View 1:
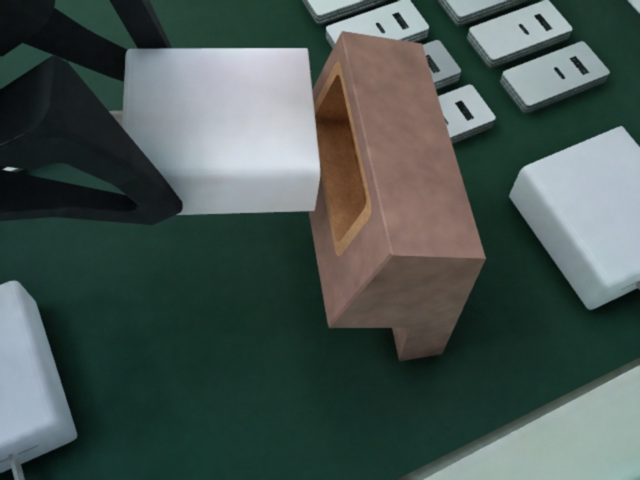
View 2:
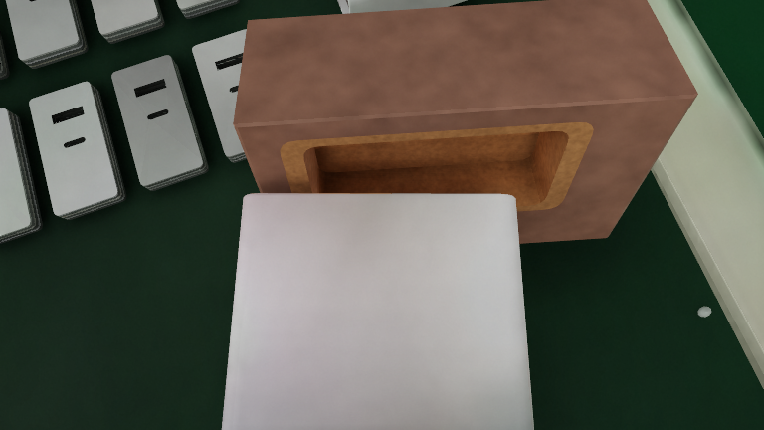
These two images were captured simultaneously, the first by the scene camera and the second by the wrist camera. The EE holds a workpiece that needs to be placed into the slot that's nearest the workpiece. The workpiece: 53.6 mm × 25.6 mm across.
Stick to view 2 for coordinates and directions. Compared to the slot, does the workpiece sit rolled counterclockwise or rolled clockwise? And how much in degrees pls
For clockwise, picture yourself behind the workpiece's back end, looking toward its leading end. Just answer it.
Clockwise, 2 deg
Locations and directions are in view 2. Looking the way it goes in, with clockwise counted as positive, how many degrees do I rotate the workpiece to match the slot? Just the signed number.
-2
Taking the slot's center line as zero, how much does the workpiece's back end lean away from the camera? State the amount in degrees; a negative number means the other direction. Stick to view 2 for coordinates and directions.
15
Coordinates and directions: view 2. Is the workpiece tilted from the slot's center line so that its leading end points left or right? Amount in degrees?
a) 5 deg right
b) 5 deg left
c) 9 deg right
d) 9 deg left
a
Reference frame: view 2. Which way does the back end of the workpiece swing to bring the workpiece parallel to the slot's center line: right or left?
Right
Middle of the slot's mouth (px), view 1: (337, 157)
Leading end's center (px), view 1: (310, 129)
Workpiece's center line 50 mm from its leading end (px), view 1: (164, 131)
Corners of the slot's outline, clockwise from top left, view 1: (338, 70), (367, 204), (337, 245), (313, 118)
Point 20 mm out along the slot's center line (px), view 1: (282, 152)
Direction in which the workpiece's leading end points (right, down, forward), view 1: [0.99, -0.03, 0.12]
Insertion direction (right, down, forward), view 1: [0.93, 0.04, 0.37]
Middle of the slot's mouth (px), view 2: (433, 179)
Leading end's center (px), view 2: (379, 214)
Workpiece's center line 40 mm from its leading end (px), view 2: (378, 413)
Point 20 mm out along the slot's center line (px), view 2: (444, 258)
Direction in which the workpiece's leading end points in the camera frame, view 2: [0.00, -0.95, 0.31]
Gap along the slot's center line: 7 mm
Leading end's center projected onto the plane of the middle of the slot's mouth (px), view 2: (378, 186)
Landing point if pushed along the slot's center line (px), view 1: (330, 131)
